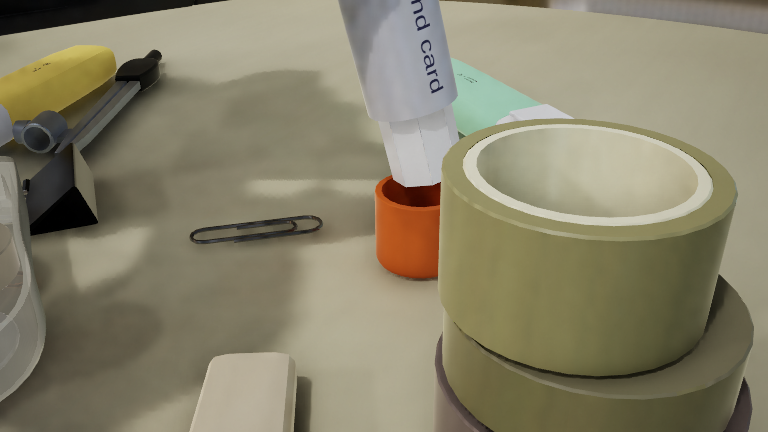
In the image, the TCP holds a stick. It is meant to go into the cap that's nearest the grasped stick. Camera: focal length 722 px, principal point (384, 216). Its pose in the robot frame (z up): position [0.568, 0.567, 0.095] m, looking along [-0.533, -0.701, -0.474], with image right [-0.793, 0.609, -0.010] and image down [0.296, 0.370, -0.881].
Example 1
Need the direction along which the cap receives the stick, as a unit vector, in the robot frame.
[0.00, 0.00, -1.00]
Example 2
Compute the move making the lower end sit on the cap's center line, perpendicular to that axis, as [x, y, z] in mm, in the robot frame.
[1.3, -1.5, 0.0]
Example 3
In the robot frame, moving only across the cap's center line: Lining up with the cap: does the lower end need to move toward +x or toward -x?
+x
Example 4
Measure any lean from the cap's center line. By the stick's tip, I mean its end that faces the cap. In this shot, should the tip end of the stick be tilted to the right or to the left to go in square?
It should be tilted to the left.
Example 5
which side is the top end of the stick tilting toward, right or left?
left
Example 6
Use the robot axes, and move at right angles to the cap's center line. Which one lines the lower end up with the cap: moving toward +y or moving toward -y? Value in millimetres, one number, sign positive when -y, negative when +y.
1.5
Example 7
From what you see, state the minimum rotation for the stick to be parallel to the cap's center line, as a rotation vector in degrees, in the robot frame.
[-9, -10, 0]
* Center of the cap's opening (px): (420, 189)
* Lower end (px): (428, 170)
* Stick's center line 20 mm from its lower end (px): (409, 89)
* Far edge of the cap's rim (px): (420, 172)
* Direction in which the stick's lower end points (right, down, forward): [0.24, 0.87, 0.44]
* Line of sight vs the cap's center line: 64 degrees
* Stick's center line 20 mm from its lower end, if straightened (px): (430, 87)
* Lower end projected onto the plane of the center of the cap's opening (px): (428, 189)
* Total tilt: 13 degrees
